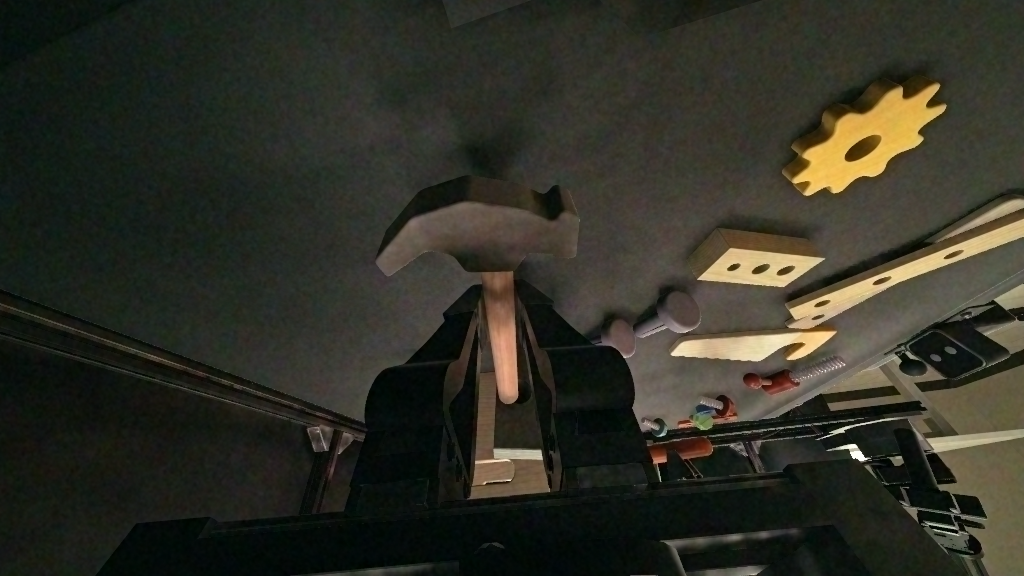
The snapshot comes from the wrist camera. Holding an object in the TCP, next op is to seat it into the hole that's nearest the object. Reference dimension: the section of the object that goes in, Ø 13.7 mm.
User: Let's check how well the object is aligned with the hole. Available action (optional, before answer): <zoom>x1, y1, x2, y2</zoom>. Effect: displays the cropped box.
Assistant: <zoom>460, 350, 560, 450</zoom>
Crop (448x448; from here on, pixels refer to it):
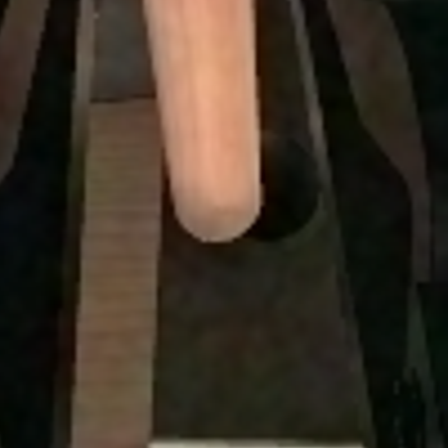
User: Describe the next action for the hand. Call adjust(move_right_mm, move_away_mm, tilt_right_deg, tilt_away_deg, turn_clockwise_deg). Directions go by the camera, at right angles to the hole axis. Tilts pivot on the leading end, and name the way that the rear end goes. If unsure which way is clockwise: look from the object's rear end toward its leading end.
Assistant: adjust(7.3, 4.8, 5, -6, 0)
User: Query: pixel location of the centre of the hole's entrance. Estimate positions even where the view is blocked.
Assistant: (266, 185)
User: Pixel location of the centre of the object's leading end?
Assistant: (217, 202)
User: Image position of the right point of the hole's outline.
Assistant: (320, 192)
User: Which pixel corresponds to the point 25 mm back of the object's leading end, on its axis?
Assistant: (210, 126)
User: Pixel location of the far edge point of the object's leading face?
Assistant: (223, 162)
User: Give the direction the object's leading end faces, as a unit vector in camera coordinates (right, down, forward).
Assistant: [0.03, 0.69, 0.72]
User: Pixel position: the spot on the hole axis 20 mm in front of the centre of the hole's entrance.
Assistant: (273, 139)
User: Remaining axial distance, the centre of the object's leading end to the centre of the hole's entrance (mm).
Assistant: 3.0 mm
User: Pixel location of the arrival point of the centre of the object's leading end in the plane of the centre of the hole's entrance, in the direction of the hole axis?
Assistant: (217, 209)
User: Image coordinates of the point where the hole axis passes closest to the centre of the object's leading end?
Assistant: (267, 178)
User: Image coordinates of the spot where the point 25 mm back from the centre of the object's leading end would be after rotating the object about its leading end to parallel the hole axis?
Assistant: (222, 145)
